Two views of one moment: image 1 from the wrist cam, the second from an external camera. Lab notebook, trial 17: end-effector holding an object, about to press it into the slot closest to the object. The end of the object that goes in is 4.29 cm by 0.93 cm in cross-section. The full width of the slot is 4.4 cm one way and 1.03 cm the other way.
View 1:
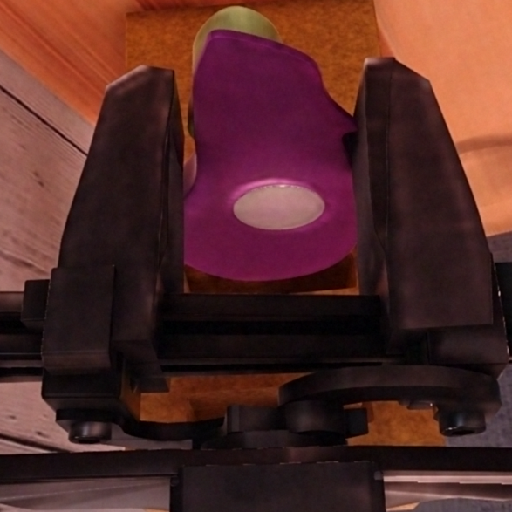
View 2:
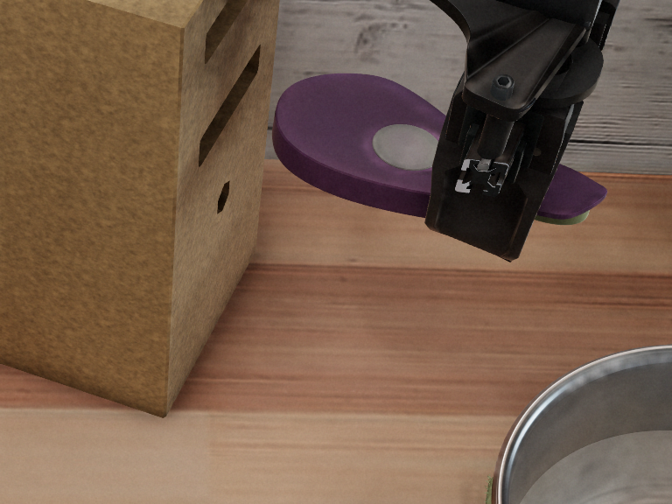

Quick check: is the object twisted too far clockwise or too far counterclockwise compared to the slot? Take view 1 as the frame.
clockwise
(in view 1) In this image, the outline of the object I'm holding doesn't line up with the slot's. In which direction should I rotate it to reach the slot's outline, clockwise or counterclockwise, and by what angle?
Counterclockwise, 2.4°.
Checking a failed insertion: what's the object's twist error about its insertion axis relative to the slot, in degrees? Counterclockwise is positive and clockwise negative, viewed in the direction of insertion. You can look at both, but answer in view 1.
-2.4°
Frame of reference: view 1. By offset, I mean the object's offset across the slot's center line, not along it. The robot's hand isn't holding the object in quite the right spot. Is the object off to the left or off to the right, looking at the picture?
It's off to the left.
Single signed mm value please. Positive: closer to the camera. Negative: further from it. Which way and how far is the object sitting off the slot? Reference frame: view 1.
2
